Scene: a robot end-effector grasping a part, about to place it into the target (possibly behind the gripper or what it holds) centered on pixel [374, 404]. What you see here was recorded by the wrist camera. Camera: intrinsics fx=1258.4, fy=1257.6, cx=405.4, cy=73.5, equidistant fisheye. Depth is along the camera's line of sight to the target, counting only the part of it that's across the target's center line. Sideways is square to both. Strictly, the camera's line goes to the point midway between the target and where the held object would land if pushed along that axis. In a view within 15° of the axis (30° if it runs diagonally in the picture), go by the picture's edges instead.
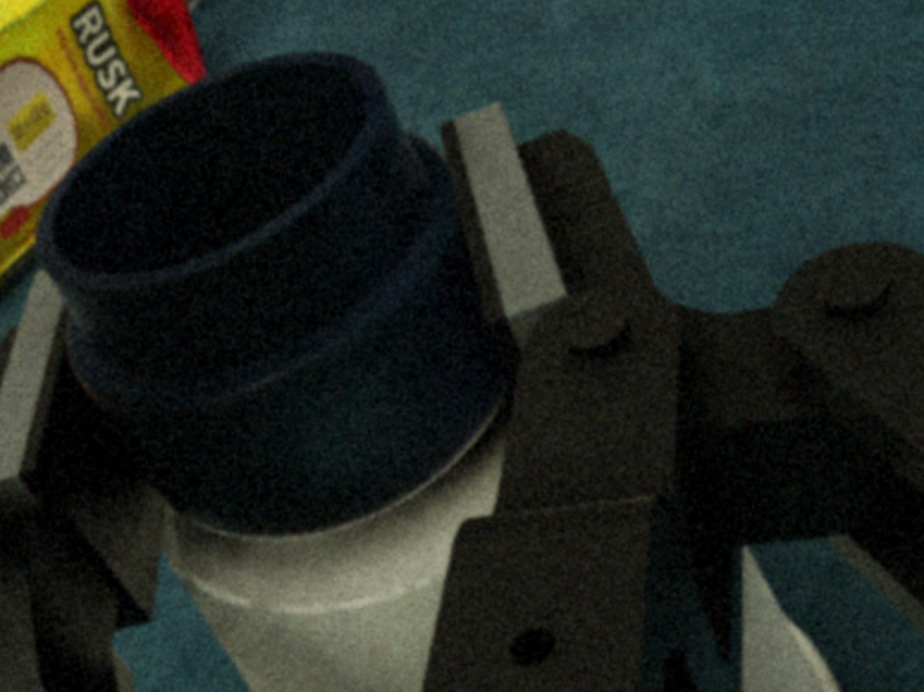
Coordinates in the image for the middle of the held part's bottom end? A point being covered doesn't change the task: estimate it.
[333, 393]
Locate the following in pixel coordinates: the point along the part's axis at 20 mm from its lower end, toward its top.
[253, 249]
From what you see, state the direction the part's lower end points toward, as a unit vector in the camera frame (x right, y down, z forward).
[0.36, 0.82, 0.44]
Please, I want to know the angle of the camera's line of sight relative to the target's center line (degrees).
52.0°
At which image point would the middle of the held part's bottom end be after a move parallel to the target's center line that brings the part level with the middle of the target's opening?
[341, 406]
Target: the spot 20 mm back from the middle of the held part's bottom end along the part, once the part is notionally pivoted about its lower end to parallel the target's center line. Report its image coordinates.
[248, 250]
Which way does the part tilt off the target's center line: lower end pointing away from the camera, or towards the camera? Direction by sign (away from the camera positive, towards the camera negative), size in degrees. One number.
1.1
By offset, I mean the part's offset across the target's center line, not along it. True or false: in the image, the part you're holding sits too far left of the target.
True
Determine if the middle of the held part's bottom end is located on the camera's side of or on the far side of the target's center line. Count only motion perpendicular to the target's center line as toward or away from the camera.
Far side
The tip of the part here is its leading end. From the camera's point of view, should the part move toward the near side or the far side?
Toward the near side.
